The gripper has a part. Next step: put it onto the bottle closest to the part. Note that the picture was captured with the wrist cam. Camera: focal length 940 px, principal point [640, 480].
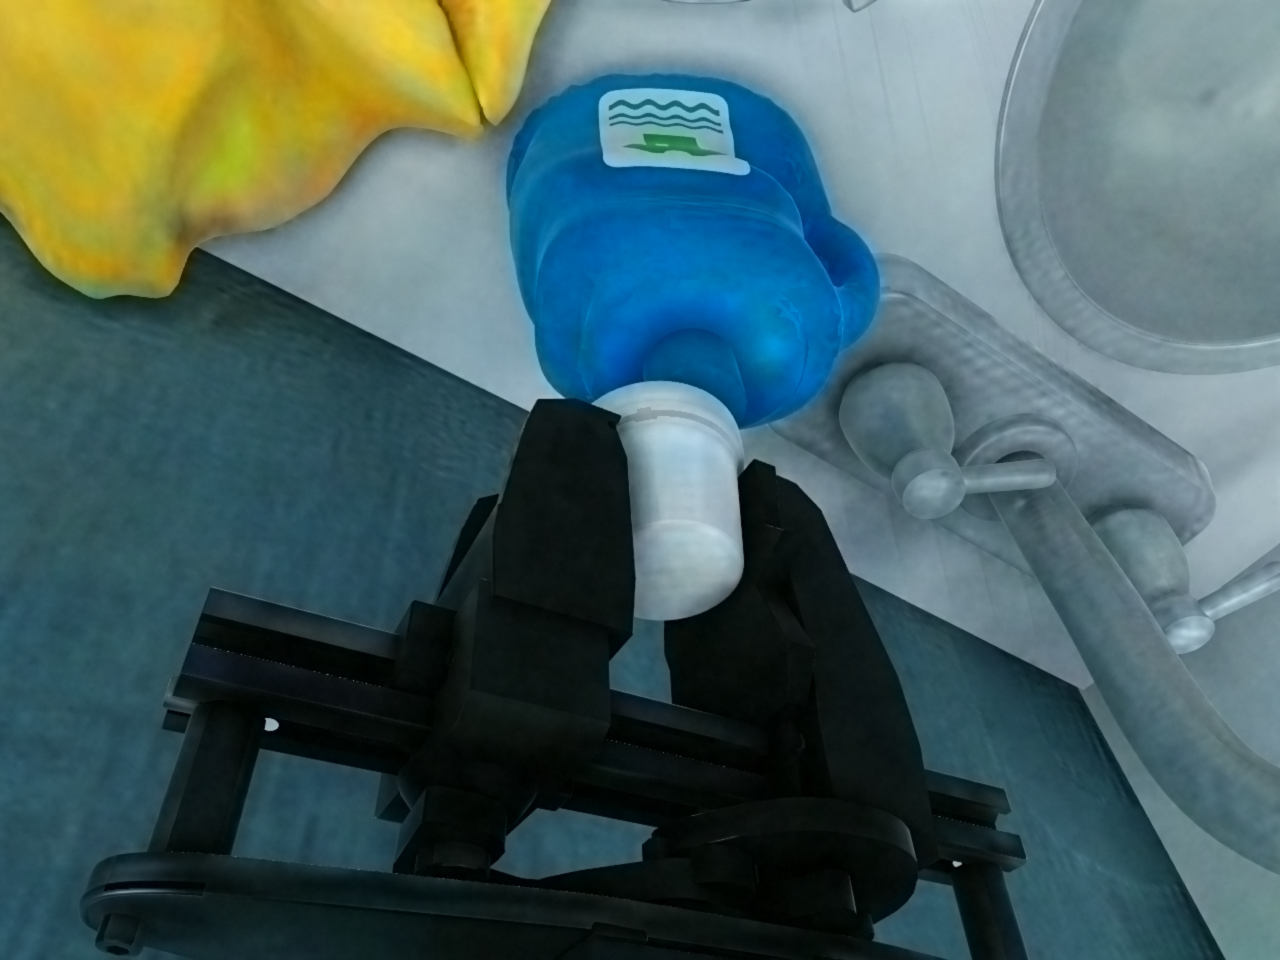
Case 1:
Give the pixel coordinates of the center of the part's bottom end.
[652, 448]
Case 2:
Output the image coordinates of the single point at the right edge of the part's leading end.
[739, 434]
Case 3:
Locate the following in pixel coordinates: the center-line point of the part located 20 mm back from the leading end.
[666, 552]
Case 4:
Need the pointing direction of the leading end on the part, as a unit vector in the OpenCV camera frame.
[-0.08, -0.69, 0.72]
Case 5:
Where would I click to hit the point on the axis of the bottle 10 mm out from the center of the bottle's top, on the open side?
[704, 446]
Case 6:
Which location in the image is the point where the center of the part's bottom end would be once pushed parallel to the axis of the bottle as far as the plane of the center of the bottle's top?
[647, 402]
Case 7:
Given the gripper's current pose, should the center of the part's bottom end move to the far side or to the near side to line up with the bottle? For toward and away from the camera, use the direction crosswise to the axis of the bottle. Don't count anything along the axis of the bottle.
Far side
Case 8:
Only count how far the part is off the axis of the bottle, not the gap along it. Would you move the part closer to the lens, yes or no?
No
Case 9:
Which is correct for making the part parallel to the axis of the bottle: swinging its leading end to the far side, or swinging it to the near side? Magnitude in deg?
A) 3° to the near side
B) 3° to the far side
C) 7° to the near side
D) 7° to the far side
D
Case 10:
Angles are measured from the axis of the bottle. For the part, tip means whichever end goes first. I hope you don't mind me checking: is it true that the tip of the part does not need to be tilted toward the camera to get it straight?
Yes
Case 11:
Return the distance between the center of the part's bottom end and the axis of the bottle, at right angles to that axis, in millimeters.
7.9 mm
